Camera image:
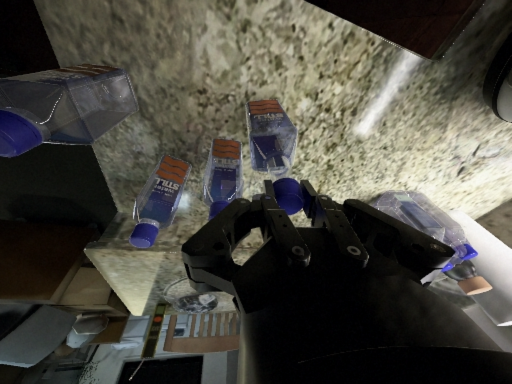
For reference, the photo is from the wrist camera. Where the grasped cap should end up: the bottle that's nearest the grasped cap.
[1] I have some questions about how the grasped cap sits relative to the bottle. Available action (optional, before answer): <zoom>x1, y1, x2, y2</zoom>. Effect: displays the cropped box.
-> <zoom>220, 140, 320, 240</zoom>
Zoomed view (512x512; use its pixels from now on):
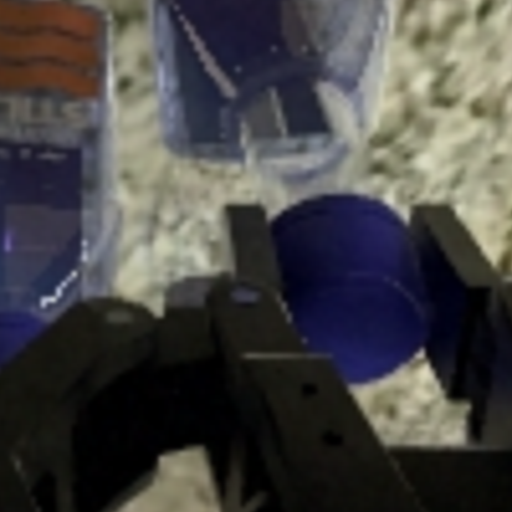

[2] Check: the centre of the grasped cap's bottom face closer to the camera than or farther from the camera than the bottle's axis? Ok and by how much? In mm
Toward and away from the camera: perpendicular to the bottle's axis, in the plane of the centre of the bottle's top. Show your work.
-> Leading end at (332, 255), bottle at (313, 181)
Gap along the axis ≈ 15.6 mm
Pushed straight on, it lands at (316, 206)
Its miss has a component of 24.6 px farther from the camera
Scale that way ≈ 3.68 px/mm
Offset = 24.6 / 3.68 = 6.7 mm
Answer: farther, 6.7 mm

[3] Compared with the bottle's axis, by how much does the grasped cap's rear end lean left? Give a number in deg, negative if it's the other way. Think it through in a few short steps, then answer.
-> Leading end at (332, 255)
20 mm back along its center line: (345, 330)
If it were straight, that would be at (355, 328)
The difference has a component of 9.7 px left
At about 5.58 px/mm, that's 9.7 / 5.58 = 1.7 mm
Its rear end leans asin(1.7 / 20) = 5° that way, so its leading end points right
Answer: +5
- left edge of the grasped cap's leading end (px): (255, 274)
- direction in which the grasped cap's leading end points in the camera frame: [0.00, -0.69, 0.72]
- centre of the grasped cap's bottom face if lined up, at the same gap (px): (328, 230)
